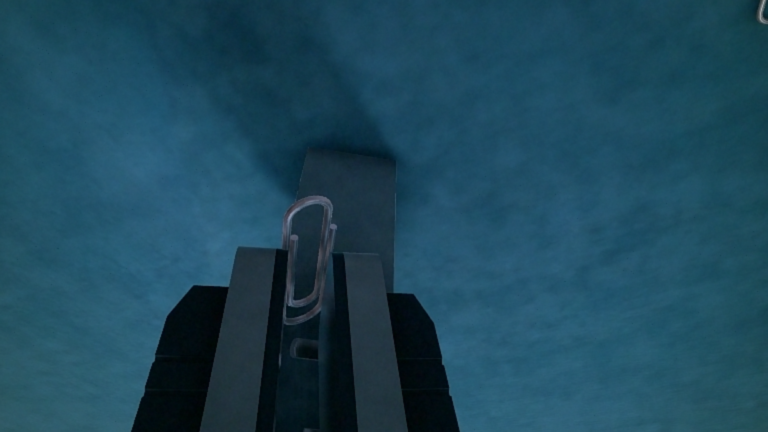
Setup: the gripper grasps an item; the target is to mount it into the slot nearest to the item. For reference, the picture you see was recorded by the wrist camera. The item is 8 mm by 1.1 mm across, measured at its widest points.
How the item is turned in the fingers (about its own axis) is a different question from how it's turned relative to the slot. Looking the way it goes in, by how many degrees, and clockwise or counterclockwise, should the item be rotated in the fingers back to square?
It should be rotated 25° clockwise back to square.
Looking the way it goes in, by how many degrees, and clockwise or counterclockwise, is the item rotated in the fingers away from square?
It's rotated 25° counterclockwise away from square.
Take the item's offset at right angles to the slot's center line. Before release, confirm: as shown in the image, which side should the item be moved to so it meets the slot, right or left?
Right
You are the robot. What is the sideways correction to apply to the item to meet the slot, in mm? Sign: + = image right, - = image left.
+5 mm
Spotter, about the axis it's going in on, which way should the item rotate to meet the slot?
Clockwise
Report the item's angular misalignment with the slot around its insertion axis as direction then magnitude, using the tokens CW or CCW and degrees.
CCW 32
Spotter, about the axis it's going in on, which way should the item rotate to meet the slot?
Clockwise
